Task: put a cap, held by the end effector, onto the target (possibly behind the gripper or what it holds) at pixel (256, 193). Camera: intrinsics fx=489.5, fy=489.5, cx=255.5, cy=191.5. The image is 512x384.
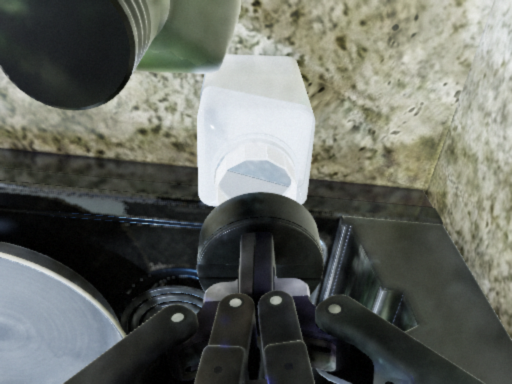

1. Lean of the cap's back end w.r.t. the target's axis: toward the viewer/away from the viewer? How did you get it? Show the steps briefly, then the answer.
If it were straight, the cap would be seen about 37° from end-on
It's seen about 41° from end-on
Its back end leans 41 - 37 = 4° away from the viewer, so its leading end points toward the viewer
So: away

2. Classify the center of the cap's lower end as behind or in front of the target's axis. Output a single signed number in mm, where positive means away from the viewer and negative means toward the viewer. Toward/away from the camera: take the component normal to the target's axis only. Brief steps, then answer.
Leading end at [258, 239], target at [256, 193]
Gap along the axis ≈ 63.4 mm
Pushed straight on, it lands at [255, 172]
Its miss has a component of 21.3 px toward the viewer
Scale that way ≈ 1.47 px/mm
Offset = 21.3 / 1.47 = 14.5 mm
So: -14.5

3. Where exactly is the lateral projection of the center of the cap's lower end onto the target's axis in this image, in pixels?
[259, 263]
